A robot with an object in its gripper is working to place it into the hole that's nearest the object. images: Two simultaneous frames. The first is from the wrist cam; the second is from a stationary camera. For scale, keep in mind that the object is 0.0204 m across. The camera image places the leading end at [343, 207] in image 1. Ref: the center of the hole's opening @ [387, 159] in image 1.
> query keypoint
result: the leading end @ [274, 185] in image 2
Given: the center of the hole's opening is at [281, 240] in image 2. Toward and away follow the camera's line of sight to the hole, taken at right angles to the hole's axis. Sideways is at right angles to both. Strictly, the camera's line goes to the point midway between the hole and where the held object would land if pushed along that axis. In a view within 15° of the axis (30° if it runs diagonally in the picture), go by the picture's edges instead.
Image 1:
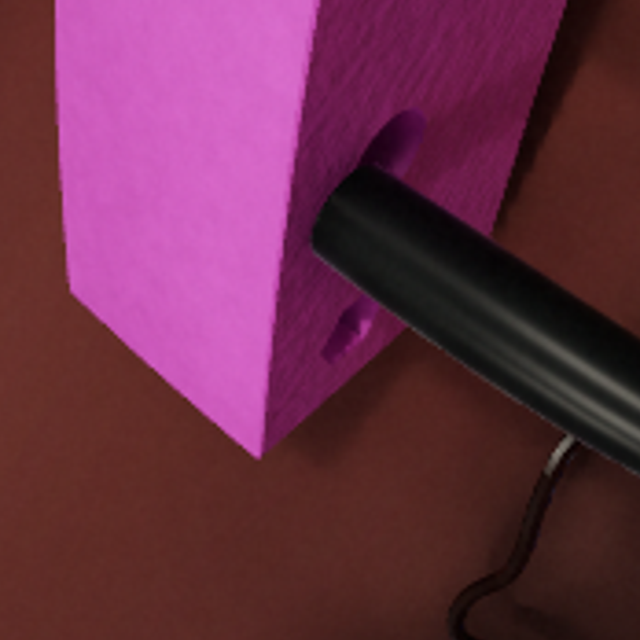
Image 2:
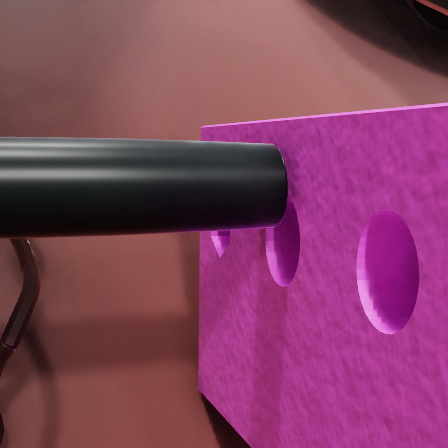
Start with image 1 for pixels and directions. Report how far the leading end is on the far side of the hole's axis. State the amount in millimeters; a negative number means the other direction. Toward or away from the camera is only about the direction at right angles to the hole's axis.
-5.8
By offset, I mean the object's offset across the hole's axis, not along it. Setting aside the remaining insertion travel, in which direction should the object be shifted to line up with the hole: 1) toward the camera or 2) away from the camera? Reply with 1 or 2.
2
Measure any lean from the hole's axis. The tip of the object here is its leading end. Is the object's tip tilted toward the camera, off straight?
Yes.
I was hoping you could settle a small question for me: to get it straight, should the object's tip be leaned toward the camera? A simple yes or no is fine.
No
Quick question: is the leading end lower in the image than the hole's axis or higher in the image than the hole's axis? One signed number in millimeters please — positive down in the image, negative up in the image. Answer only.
11.6
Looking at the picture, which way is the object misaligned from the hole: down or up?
Down
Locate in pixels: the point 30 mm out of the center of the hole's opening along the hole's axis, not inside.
[521, 249]
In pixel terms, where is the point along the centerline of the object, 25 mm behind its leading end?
[458, 287]
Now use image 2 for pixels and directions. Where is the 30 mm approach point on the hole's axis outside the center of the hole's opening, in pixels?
[149, 241]
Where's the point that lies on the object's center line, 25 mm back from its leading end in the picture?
[165, 186]
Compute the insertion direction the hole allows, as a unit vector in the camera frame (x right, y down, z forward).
[0.87, -0.03, 0.50]
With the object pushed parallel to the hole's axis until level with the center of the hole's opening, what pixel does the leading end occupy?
[277, 186]
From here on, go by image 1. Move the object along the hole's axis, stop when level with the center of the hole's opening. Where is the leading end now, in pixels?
[340, 205]
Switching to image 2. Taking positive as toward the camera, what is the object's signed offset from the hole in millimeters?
-2.6 mm
